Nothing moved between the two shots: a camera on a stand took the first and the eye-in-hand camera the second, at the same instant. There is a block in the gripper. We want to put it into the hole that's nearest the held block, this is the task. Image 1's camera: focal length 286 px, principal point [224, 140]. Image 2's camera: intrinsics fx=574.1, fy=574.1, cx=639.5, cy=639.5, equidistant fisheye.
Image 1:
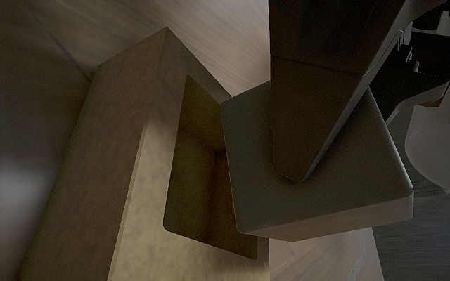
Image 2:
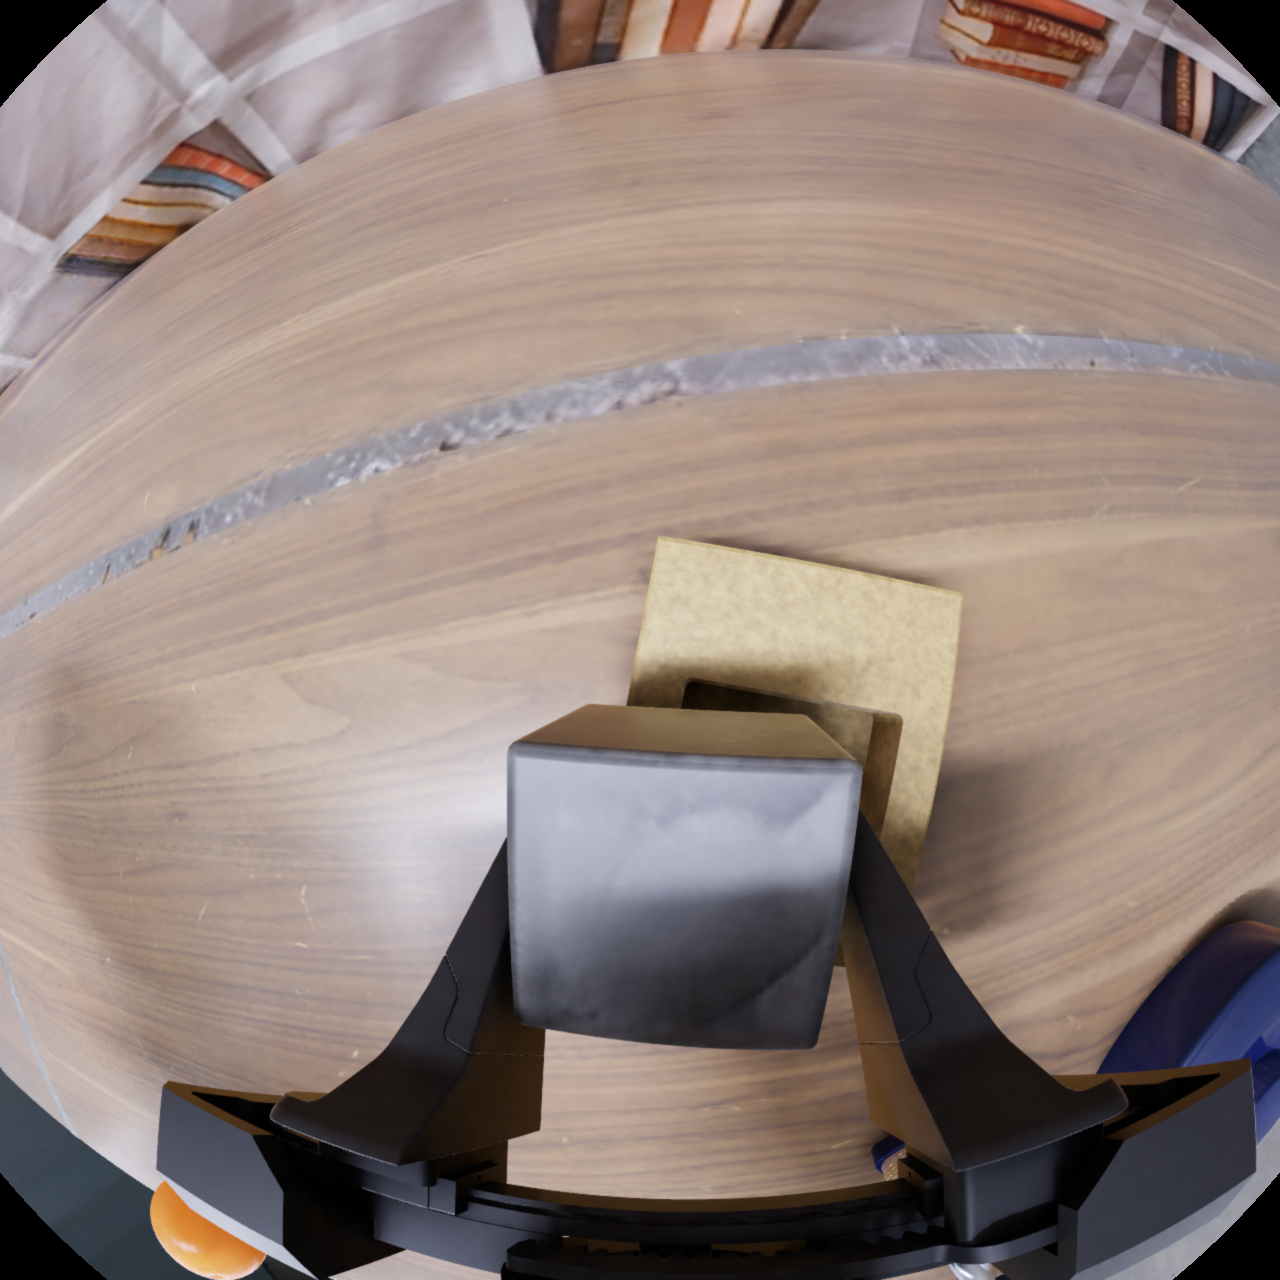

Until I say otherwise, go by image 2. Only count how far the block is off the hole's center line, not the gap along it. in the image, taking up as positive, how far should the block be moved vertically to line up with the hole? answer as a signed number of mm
+1.1 mm

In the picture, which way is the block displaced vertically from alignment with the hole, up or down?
Down

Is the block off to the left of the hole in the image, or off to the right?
It's off to the left.

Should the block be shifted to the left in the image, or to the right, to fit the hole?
It should be shifted to the right.

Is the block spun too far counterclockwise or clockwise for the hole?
Counterclockwise

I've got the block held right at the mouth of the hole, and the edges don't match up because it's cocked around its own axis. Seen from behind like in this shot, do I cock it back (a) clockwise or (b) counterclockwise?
a

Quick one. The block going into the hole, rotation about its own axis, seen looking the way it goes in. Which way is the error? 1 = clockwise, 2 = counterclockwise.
2

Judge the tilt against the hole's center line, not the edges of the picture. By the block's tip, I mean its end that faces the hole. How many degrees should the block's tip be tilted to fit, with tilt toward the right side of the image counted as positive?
-2°

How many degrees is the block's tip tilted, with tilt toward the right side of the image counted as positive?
2°

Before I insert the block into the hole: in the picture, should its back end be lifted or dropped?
Lifted

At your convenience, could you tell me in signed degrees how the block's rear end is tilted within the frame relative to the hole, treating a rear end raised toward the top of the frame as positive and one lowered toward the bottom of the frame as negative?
-7°
